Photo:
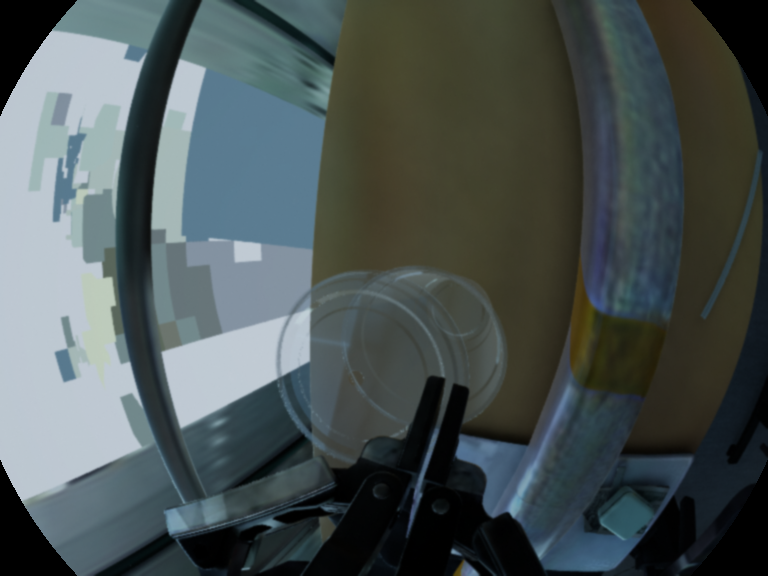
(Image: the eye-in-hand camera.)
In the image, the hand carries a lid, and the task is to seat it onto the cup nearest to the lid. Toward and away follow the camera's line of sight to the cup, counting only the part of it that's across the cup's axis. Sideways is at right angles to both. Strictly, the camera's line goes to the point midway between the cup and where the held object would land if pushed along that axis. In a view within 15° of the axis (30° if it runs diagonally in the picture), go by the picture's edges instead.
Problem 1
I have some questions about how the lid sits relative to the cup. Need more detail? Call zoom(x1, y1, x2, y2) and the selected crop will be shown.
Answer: zoom(250, 186, 640, 576)
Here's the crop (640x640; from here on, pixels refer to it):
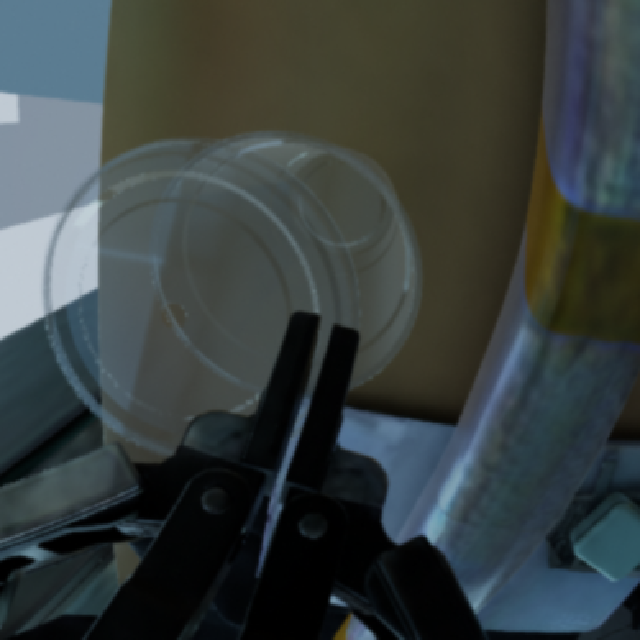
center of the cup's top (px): (273, 278)
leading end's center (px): (185, 309)
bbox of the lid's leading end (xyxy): [49, 137, 360, 457]
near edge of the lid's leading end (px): (311, 191)
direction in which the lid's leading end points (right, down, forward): [0.32, 0.05, 0.95]
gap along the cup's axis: 25.5 mm
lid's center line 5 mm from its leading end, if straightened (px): (175, 316)
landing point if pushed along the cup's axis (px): (223, 278)
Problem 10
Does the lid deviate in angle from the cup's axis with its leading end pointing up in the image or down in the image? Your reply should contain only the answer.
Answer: down
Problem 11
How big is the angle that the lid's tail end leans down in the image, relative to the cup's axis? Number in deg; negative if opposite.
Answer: -3
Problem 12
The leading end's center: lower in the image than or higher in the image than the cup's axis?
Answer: higher
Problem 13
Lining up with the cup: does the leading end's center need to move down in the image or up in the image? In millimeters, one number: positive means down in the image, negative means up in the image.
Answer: 10.8
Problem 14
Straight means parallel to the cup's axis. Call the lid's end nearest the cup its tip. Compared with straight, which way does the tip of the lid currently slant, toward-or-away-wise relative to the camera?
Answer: Away from the camera
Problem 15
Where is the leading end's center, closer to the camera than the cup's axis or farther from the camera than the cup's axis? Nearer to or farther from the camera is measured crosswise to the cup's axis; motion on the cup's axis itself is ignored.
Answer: farther
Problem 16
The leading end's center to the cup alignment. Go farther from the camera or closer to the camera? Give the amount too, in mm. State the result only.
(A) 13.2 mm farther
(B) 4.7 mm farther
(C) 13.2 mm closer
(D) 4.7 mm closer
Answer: C
